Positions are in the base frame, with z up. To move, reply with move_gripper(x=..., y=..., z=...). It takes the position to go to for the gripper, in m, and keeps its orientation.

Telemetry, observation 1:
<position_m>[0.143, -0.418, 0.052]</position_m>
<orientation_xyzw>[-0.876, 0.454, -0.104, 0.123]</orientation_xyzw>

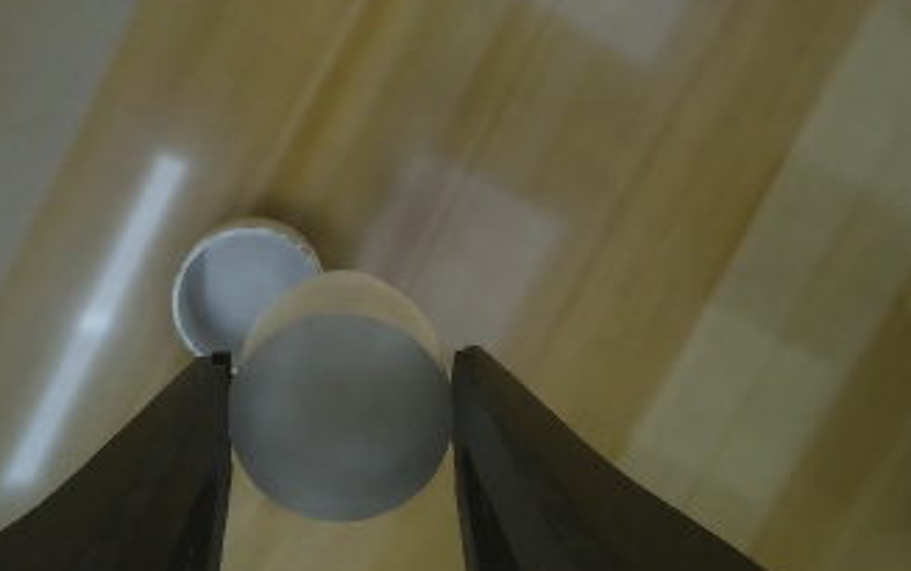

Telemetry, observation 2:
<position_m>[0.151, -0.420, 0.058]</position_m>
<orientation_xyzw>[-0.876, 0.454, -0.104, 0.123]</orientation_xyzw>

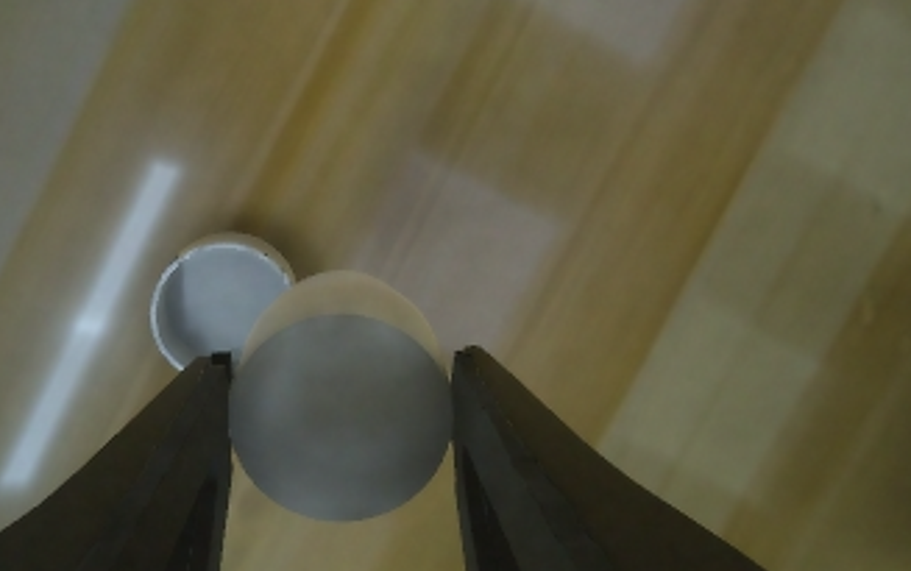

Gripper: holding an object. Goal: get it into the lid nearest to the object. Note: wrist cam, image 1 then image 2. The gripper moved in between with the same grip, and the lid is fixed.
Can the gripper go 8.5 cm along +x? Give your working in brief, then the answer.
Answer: Now at [0.151, -0.420, 0.058]
Move by [0.085, 0.000, 0.000]
x: 0.151 + 0.085 = 0.236
y: -0.420 + 0.000 = -0.420
z: 0.058 + 0.000 = 0.058
Final answer: move_gripper(x=0.236, y=-0.420, z=0.058)
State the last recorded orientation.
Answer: [-0.876, 0.454, -0.104, 0.123]
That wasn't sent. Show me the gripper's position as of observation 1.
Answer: [0.143, -0.418, 0.052]
